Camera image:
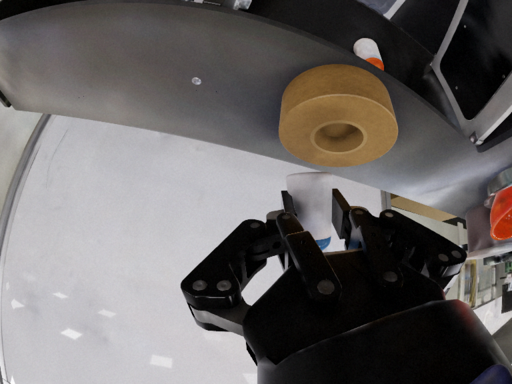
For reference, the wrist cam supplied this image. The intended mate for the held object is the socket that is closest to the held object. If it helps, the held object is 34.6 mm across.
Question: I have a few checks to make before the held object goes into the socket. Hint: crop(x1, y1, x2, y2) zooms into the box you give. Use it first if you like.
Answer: crop(220, 100, 390, 270)
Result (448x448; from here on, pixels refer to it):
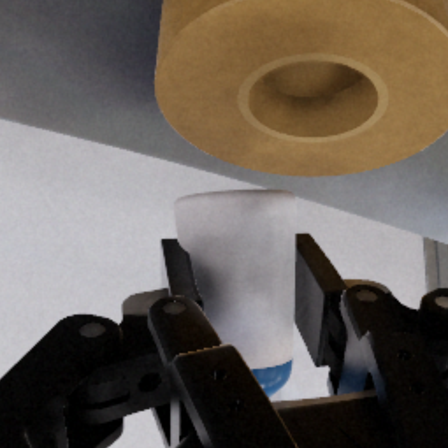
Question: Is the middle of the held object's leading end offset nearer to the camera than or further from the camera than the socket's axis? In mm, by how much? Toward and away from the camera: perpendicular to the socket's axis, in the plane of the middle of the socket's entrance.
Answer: 16.6 mm further
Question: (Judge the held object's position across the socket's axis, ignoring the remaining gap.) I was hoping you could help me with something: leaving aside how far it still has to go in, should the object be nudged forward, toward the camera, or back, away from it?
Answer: forward
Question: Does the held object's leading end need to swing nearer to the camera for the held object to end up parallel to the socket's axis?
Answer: no
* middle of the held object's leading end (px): (234, 194)
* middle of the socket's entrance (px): (313, 102)
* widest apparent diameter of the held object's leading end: 121 px
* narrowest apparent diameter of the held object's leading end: 10 px
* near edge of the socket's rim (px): (316, 60)
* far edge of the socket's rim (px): (310, 137)
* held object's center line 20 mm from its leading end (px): (238, 266)
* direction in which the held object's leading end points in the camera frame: [-0.05, -1.00, 0.01]
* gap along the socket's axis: 19.7 mm
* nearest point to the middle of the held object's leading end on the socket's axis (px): (316, 167)
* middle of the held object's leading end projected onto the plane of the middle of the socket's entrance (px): (236, 134)
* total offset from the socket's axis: 27.5 mm
